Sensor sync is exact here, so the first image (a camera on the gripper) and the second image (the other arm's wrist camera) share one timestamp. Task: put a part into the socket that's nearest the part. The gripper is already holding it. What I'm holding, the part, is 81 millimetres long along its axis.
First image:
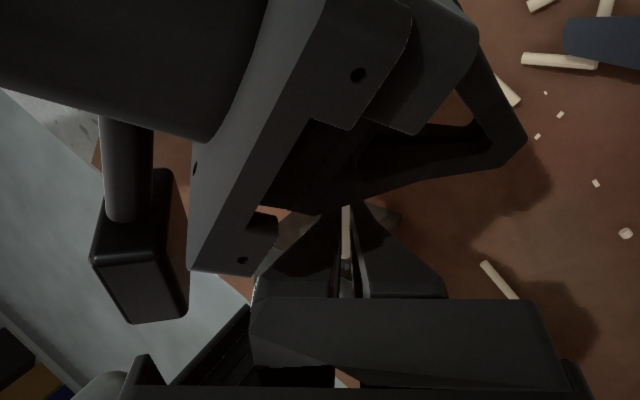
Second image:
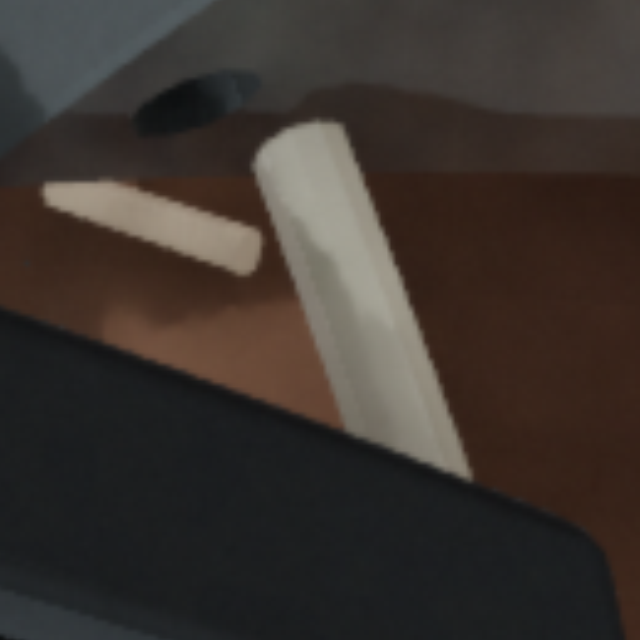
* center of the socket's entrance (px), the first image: (342, 266)
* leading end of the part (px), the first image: (344, 256)
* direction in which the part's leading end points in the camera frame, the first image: [0.02, 0.85, 0.53]
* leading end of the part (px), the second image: (297, 145)
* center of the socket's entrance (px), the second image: (195, 104)
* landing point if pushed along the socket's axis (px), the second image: (278, 93)
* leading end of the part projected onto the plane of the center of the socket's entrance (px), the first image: (343, 260)

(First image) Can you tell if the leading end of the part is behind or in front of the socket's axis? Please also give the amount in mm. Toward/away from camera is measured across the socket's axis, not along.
behind, 4.1 mm

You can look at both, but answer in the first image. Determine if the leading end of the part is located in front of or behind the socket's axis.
behind

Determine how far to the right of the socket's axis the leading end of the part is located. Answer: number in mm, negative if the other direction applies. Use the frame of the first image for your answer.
0.0

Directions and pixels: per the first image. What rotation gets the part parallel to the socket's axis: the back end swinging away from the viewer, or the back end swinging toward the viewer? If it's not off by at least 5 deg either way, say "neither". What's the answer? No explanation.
neither

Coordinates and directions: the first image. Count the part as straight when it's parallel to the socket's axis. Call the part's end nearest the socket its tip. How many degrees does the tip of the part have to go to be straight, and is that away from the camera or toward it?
3°, toward the camera
